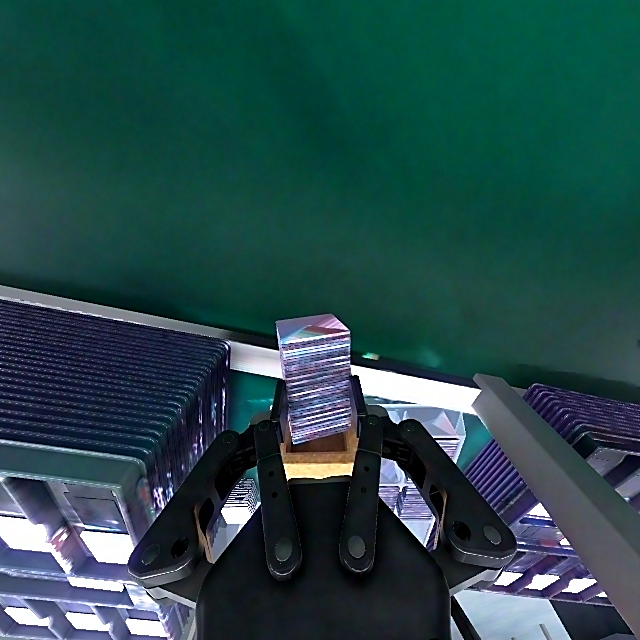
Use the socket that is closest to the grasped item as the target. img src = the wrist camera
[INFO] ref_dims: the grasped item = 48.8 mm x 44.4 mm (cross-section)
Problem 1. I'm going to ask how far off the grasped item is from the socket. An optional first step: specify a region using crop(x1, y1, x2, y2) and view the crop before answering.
crop(220, 300, 440, 520)
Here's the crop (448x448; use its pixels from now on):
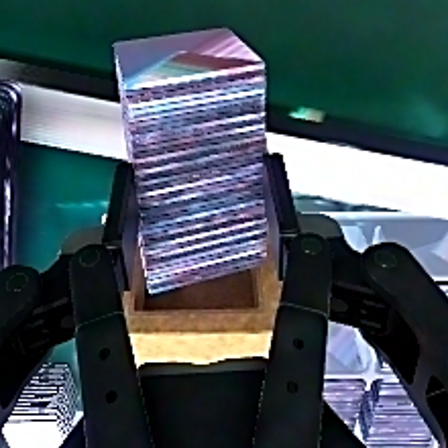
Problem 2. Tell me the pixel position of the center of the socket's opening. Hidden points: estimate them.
(197, 260)
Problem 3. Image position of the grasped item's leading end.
(196, 240)
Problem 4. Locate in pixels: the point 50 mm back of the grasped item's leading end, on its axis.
(189, 140)
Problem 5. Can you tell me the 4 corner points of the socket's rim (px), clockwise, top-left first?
(145, 220), (249, 218), (259, 308), (133, 311)
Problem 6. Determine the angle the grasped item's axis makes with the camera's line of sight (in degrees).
48.0 degrees
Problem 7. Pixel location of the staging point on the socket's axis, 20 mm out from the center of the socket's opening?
(195, 227)
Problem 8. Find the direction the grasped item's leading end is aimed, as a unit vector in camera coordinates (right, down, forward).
[0.05, 0.94, 0.33]
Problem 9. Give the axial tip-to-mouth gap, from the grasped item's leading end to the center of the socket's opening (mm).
7.0 mm
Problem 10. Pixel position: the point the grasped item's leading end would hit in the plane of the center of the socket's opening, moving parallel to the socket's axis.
(197, 251)
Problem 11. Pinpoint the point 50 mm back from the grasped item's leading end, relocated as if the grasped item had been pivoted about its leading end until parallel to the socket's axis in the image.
(191, 149)
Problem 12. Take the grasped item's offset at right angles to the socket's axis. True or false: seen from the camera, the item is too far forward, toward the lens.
False
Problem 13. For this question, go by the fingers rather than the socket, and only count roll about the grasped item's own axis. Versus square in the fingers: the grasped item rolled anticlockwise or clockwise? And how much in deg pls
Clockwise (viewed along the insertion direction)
anticlockwise, 14.3 degrees
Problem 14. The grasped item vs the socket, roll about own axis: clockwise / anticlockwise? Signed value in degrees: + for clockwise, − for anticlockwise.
-15.4
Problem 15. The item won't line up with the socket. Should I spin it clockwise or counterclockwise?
Spin it 15.4° clockwise.
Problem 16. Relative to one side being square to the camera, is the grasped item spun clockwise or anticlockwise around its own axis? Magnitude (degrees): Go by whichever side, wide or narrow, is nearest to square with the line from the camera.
anticlockwise, 11.4 degrees
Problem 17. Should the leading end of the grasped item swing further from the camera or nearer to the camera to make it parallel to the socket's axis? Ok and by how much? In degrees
further, 7.0 degrees
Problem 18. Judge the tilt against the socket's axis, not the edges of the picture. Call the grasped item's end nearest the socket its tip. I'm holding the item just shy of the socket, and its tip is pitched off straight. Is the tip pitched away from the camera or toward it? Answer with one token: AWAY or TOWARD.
TOWARD
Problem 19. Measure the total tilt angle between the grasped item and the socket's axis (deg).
7.1 degrees
